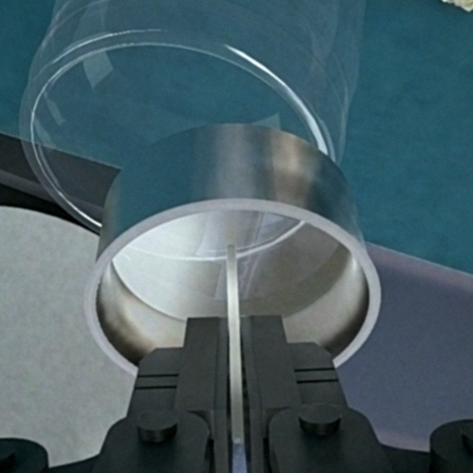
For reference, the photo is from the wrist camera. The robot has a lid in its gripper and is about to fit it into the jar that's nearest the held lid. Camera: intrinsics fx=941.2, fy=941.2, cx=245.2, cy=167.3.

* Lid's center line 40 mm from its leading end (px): [236, 399]
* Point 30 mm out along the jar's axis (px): [139, 284]
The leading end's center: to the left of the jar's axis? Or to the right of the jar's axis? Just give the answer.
Right
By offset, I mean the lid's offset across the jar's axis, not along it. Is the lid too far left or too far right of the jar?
right
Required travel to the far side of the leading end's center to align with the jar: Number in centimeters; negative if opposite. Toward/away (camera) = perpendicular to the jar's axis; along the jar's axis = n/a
-0.40
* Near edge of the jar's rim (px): [197, 52]
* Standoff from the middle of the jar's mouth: 0.83 cm
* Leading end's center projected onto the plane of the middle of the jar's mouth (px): [236, 190]
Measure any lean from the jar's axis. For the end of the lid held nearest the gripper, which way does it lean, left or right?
right
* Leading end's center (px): [230, 222]
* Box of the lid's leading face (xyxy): [103, 122, 355, 305]
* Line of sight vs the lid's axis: 44 degrees
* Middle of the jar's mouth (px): [174, 160]
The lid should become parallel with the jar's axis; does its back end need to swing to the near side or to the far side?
Far side
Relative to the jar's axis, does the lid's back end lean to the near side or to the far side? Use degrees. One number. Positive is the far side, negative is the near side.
-7
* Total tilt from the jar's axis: 11 degrees
